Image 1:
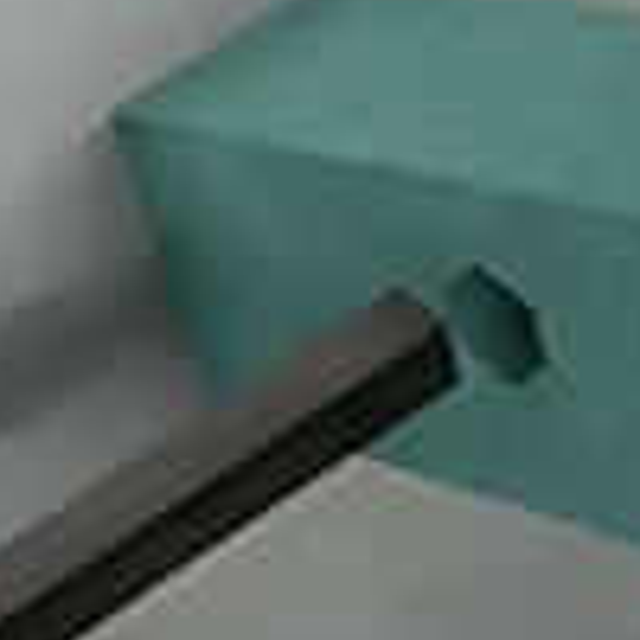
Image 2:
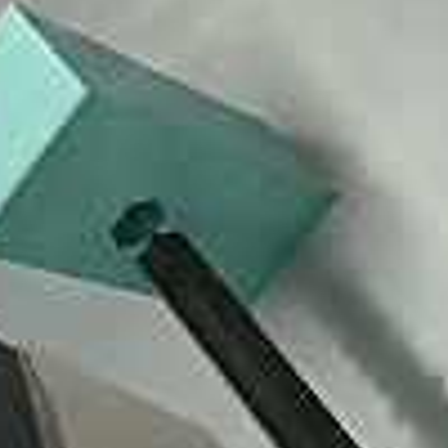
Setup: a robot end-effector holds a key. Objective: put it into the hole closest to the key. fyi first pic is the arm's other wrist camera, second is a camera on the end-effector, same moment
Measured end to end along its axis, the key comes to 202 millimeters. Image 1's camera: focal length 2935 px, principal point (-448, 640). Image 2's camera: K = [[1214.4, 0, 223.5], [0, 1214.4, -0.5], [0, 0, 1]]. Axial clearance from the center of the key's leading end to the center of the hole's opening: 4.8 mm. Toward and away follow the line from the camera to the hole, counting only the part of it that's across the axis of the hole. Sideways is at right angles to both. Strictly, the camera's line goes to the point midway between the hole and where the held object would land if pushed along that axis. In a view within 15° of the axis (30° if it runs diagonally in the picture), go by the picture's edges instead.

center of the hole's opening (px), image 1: (496, 326)
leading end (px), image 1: (415, 342)
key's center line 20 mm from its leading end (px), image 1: (193, 490)
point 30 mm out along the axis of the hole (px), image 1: (158, 549)
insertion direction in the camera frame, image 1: [0.82, -0.52, 0.24]
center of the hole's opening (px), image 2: (138, 223)
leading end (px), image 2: (161, 253)
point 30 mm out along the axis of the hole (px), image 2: (253, 366)
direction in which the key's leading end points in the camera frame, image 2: [-0.55, -0.50, 0.67]
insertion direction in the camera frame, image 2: [-0.55, -0.51, 0.66]
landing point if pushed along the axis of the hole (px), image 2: (144, 232)
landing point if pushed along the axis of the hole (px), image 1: (467, 307)
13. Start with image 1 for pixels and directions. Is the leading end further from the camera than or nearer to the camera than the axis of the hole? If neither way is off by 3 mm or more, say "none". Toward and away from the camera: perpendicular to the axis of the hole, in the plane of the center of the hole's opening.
none
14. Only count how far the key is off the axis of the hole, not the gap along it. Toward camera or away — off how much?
1.6 mm away from the camera.
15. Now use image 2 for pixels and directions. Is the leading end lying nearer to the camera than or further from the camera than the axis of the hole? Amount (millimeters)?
2.7 mm further
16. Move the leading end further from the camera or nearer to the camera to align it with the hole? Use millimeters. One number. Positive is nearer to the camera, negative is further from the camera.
2.7
